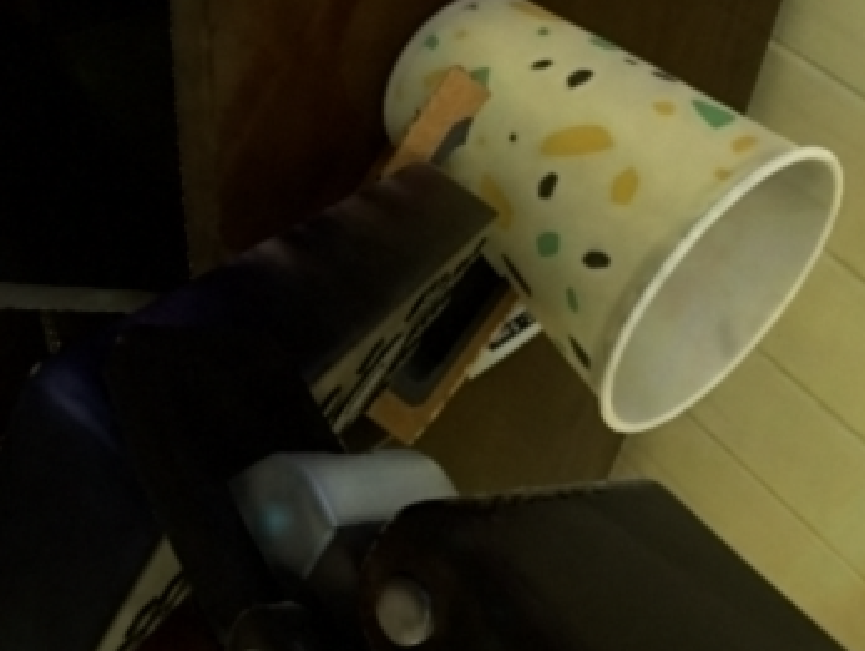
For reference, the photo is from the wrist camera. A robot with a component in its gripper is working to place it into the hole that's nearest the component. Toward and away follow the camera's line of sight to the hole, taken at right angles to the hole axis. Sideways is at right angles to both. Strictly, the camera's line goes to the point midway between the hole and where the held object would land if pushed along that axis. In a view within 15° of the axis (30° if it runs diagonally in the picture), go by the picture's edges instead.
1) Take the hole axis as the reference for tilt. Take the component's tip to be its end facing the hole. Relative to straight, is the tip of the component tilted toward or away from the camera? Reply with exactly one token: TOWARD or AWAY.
TOWARD
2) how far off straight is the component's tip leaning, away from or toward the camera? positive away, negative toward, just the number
-5°
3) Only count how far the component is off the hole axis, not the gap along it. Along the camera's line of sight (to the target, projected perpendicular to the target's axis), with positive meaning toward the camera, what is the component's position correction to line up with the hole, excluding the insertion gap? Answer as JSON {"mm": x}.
{"mm": 2}
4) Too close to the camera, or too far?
Too far.
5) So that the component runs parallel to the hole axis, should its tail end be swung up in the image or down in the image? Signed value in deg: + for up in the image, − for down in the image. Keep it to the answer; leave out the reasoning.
+4
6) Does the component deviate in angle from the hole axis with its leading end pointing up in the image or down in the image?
up
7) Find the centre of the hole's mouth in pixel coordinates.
[440, 265]
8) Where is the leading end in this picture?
[406, 273]
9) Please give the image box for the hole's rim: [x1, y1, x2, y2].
[335, 135, 554, 387]
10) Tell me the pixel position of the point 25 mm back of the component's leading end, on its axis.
[368, 304]
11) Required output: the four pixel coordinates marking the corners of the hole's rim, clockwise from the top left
[460, 135], [554, 203], [421, 387], [335, 320]
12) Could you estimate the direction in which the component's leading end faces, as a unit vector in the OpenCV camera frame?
[0.33, -0.19, 0.92]
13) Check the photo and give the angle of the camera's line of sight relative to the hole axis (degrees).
18
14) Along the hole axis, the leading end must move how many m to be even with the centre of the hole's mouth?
0.021 m
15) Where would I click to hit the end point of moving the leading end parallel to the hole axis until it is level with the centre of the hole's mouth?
[429, 260]
